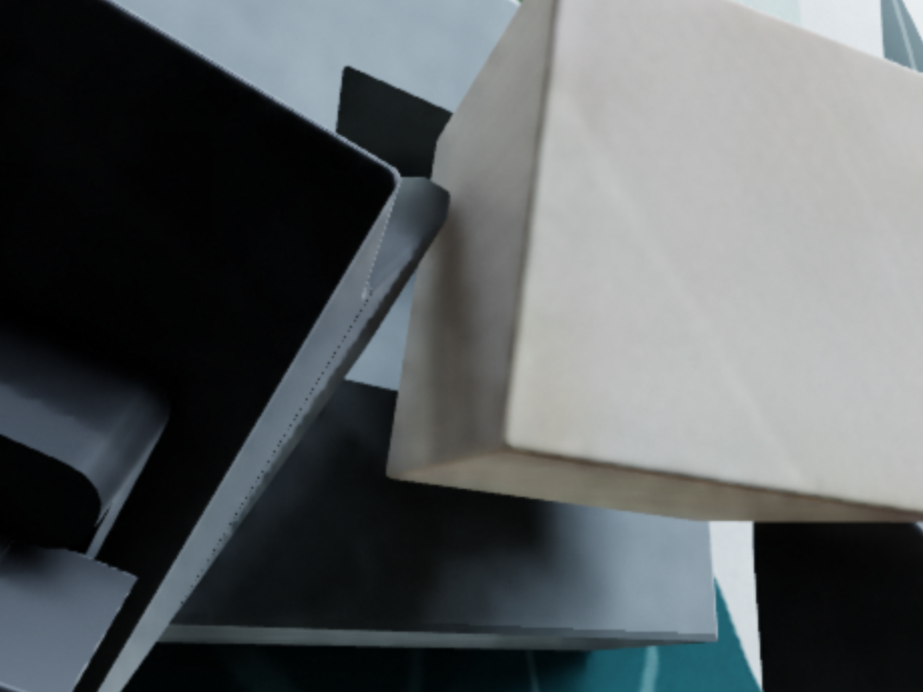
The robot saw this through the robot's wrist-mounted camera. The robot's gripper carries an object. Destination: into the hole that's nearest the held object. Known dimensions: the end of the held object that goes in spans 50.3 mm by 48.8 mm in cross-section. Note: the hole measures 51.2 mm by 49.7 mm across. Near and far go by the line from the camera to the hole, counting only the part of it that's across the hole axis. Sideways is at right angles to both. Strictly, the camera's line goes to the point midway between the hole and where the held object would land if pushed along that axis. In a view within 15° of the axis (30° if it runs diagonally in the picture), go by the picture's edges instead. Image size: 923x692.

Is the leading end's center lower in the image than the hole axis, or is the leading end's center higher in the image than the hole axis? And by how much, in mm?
Lower, 18.0 mm
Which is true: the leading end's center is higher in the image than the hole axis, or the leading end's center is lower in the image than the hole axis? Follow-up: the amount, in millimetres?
Lower, 18.0 mm
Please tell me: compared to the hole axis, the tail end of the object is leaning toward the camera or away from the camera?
Toward
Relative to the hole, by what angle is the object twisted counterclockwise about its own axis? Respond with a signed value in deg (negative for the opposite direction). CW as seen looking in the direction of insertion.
-1.2
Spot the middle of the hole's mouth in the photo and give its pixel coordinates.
(474, 256)
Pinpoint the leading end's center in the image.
(572, 334)
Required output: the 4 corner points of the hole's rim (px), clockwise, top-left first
(343, 64), (593, 172), (598, 435), (306, 375)
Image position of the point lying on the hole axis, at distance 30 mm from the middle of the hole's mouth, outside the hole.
(593, 174)
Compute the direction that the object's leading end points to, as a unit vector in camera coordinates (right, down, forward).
[-0.39, 0.19, 0.90]
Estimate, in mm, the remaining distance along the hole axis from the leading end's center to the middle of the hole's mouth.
12.6 mm
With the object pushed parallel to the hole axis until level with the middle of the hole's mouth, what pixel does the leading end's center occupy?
(523, 358)
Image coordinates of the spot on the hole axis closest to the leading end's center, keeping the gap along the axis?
(520, 225)
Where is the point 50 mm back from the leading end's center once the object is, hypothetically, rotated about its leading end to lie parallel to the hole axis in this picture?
(854, 194)
